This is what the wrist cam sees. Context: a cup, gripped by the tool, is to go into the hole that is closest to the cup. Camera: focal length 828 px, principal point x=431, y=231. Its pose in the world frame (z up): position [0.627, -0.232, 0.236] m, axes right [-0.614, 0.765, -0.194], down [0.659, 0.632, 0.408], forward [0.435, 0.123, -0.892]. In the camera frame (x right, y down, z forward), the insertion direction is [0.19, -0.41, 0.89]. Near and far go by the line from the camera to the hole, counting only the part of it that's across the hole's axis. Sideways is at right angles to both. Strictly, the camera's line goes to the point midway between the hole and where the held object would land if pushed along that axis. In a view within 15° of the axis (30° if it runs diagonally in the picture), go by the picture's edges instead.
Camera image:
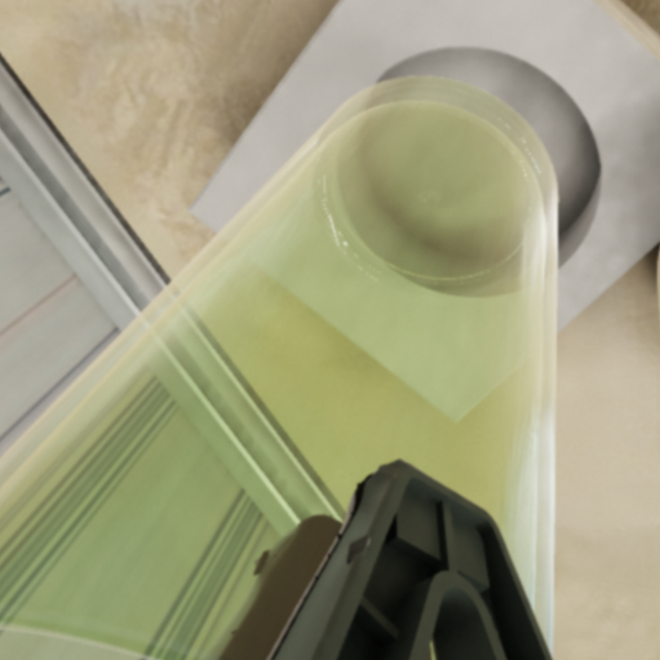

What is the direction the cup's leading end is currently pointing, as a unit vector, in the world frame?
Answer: [-0.12, -0.08, -0.99]

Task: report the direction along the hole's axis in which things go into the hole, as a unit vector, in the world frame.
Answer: [0.00, 0.00, -1.00]

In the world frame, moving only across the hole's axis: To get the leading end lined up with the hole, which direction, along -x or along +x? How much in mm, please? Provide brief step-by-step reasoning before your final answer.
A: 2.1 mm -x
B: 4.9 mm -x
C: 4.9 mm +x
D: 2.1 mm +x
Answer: Move right ≈ 6.0 mm, along [-0.26, 0.97, 0.00]
Move to the far side ≈ -3.4 mm, along [0.97, 0.26, 0.00]
x: 6.0 × -0.26 + -3.4 × 0.97 = -4.9 mm
So: B

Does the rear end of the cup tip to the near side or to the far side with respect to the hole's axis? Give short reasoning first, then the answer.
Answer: If it were straight, the cup would be seen about 24° from end-on
It's seen about 32° from end-on
Its rear end leans 32 - 24 = 8° to the far side, so its leading end points to the near side
So: far side

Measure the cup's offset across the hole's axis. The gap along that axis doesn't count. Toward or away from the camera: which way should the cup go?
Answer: Toward the camera

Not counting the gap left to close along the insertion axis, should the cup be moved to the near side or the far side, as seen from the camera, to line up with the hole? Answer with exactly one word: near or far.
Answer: near
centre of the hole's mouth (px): x=465, y=179
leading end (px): x=433, y=190
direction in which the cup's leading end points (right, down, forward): [0.21, -0.54, 0.82]
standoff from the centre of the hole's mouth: 7.2 mm
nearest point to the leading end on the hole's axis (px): x=460, y=190
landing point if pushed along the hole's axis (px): x=438, y=180
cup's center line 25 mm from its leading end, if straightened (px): x=411, y=232
